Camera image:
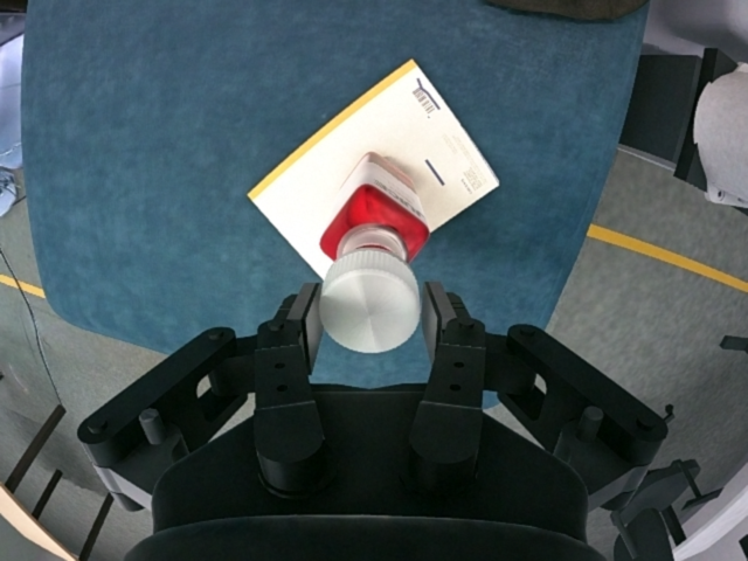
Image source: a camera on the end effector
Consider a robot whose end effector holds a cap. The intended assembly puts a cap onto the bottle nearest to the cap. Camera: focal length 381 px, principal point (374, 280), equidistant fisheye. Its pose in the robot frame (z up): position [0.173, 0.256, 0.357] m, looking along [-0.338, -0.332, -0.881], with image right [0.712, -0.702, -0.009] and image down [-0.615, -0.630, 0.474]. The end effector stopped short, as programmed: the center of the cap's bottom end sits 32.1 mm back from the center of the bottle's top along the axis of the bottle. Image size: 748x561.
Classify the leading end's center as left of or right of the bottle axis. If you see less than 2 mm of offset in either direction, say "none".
none
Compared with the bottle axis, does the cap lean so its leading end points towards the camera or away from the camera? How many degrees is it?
Towards, 2°
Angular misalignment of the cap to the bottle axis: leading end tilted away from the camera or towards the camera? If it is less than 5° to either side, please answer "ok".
ok
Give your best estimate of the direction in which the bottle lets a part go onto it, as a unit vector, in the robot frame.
[0.00, 0.00, -1.00]
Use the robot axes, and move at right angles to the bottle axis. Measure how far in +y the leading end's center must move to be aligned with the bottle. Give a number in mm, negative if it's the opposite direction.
-6.2
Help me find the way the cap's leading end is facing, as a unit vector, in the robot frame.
[0.02, 0.02, -1.00]
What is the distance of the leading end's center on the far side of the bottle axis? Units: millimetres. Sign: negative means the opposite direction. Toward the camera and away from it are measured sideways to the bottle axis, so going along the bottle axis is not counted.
-8.6
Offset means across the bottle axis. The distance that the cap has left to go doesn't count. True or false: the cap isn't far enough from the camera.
True
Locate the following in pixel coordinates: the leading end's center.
(370, 290)
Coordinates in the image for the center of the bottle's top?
(372, 273)
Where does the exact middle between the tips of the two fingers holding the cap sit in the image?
(372, 308)
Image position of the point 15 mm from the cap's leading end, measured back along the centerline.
(370, 310)
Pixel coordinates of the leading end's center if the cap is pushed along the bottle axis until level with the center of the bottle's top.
(371, 258)
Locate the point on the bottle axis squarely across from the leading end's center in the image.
(371, 307)
